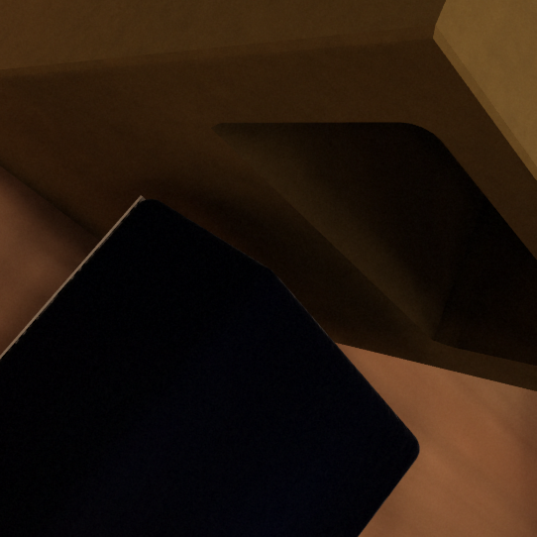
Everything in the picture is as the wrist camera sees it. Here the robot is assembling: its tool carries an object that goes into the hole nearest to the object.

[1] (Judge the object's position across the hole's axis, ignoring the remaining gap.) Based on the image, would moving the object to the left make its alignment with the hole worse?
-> Yes

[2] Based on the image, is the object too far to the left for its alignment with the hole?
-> Yes

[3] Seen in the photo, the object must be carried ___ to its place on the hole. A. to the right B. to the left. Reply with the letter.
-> A

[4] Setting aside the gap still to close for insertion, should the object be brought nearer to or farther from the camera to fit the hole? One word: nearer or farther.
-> nearer

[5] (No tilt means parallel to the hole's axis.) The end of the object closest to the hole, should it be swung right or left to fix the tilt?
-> It should be swung left.

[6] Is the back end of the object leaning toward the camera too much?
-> No

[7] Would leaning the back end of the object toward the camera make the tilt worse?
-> No
